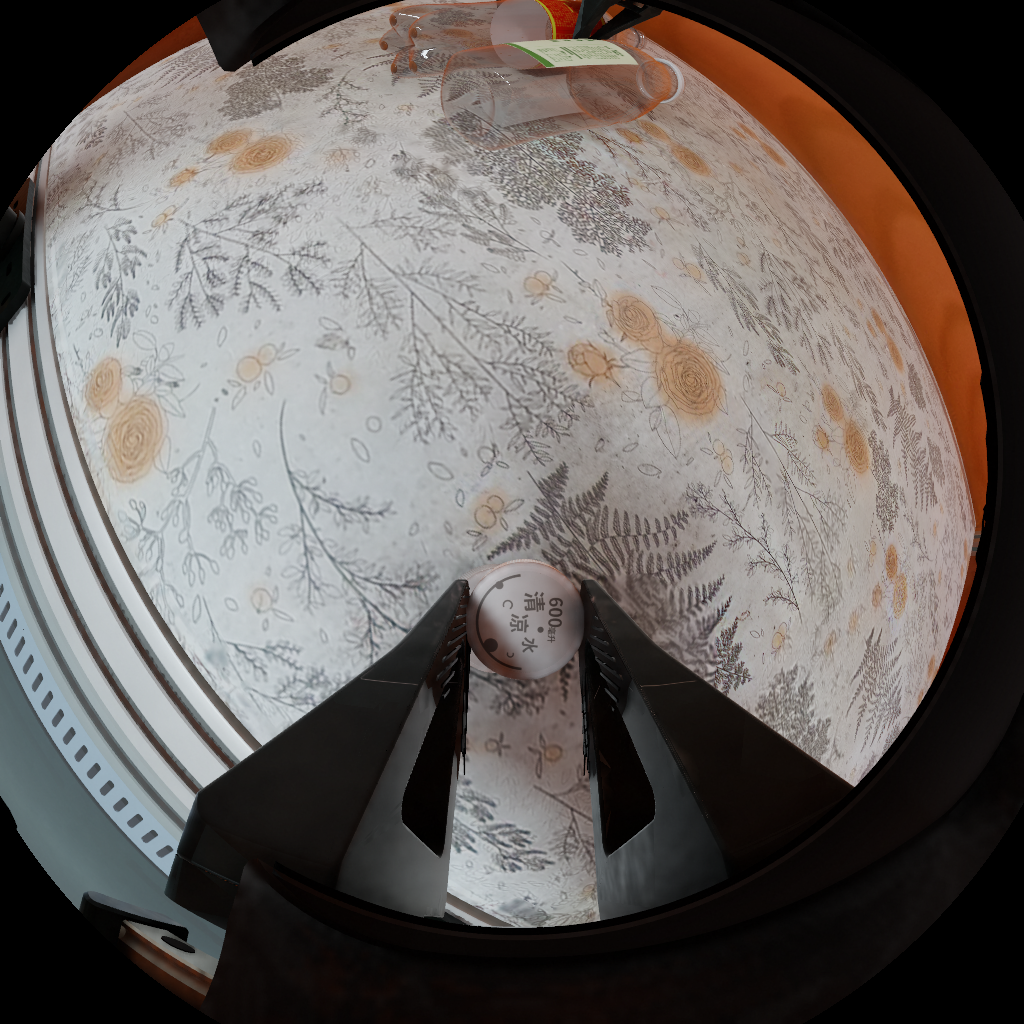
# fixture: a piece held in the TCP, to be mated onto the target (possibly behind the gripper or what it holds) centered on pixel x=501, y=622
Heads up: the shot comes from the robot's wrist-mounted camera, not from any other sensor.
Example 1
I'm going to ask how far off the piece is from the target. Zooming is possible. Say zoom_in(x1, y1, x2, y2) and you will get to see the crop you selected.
zoom_in(330, 440, 600, 710)
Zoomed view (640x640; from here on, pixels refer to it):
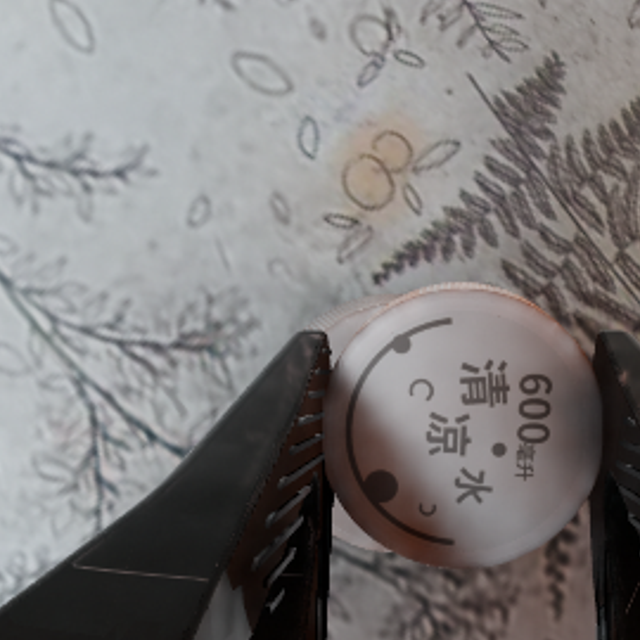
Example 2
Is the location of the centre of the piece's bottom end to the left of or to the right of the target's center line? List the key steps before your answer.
Leading end at (460, 411), target at (406, 432)
Gap along the axis ≈ 33.9 mm
Pushed straight on, it lands at (399, 373)
Its miss has a component of 7.1 px to the left
Scale that way ≈ 6.72 px/mm
Offset = 7.1 / 6.72 = 1.1 mm
So: left
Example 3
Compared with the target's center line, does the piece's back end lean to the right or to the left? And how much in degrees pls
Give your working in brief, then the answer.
Leading end at (460, 411)
10 mm back along its center line: (462, 425)
If it were straight, that would be at (486, 427)
The difference has a component of 23.4 px to the left
At about 9.5 px/mm, that's 23.4 / 9.5 = 2.5 mm
Its back end leans asin(2.5 / 10) = 14° that way, so its leading end points to the right
So: left, 14 degrees
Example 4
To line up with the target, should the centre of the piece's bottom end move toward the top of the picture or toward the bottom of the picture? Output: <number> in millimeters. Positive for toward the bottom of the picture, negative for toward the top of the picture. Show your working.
Leading end at (460, 411), target at (406, 432)
Gap along the axis ≈ 33.9 mm
Pushed straight on, it lands at (399, 373)
Its miss has a component of 58.7 px toward the top of the picture
Scale that way ≈ 6.7 px/mm
Offset = 58.7 / 6.7 = 8.8 mm
So: +8.8
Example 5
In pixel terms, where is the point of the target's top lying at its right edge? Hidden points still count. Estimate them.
(530, 425)
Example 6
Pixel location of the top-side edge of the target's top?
(406, 302)
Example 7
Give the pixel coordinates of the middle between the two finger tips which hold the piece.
(462, 376)
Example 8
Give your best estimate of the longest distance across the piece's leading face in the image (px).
260 px
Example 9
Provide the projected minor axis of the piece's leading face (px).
253 px
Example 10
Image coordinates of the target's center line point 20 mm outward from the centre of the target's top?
(439, 460)
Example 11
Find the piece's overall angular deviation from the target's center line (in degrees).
14 degrees
